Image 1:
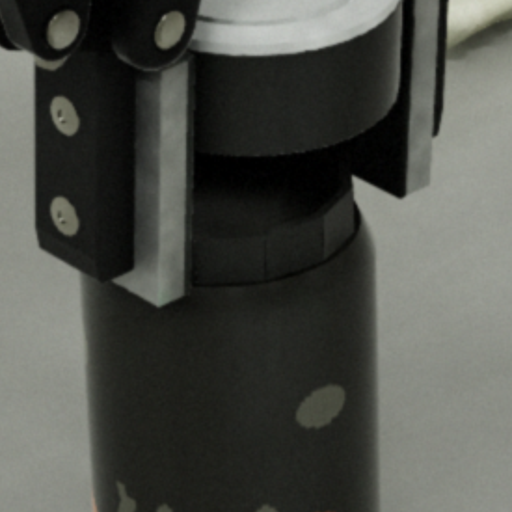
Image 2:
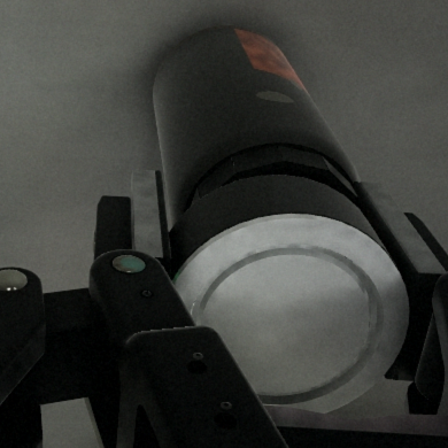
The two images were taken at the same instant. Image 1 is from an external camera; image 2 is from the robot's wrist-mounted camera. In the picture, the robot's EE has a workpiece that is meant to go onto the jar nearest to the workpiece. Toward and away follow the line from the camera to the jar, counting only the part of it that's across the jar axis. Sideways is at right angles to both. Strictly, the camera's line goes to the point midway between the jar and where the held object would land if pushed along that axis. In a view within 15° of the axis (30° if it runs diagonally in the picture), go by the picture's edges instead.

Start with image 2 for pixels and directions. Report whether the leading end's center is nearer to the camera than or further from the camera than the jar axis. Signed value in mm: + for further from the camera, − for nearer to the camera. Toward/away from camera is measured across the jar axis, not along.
-2.1

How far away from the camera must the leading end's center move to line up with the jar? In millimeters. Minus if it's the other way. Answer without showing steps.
2.1
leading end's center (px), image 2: (266, 274)
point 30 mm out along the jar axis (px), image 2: (312, 336)
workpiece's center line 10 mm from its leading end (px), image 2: (276, 304)
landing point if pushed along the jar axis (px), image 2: (254, 237)
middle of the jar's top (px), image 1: (223, 177)
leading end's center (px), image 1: (245, 83)
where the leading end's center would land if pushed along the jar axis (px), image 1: (248, 167)

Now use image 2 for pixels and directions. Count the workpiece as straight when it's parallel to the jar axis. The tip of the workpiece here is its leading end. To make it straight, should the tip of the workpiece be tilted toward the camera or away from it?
The tip should be tilted 3° toward the camera.

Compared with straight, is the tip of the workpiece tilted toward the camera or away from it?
The tip is tilted 3° away from the camera.
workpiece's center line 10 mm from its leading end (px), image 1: (246, 17)
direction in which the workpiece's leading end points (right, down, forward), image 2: [0.03, -0.41, 0.91]
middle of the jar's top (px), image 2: (276, 239)
